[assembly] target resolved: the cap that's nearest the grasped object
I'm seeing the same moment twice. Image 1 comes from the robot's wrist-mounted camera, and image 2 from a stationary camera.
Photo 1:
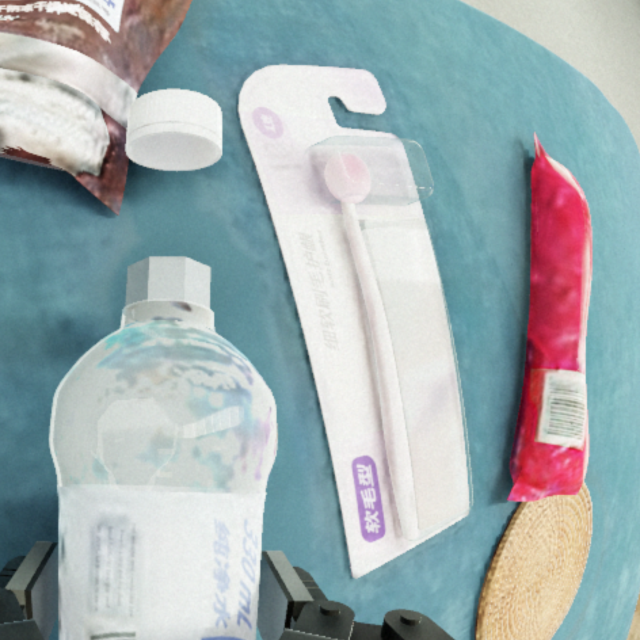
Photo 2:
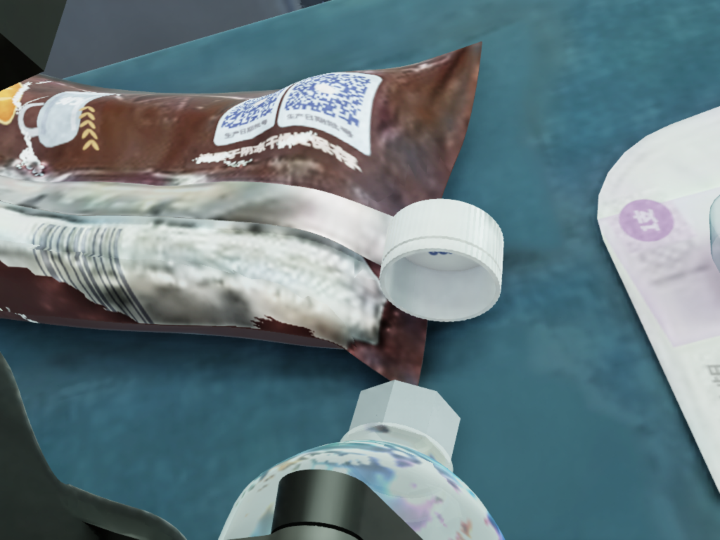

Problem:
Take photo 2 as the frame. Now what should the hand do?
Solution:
Tilt the grasped object's rear end 6° right and 8° farther from the camera, pivoting on its leading end. Shift the grasped object 4 mm right and 6 mm farther from the camera. Then slide it straight in.
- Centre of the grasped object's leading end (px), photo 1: (169, 272)
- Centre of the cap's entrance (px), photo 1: (173, 152)
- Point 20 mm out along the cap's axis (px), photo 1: (171, 208)
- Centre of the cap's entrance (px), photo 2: (439, 286)
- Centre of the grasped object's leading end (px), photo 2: (407, 417)
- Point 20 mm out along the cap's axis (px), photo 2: (432, 352)
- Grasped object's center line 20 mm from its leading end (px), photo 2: (388, 486)
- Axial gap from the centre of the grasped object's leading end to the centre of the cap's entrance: 43 mm
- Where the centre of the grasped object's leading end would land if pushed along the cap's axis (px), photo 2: (424, 270)
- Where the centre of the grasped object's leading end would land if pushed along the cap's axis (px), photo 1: (174, 143)
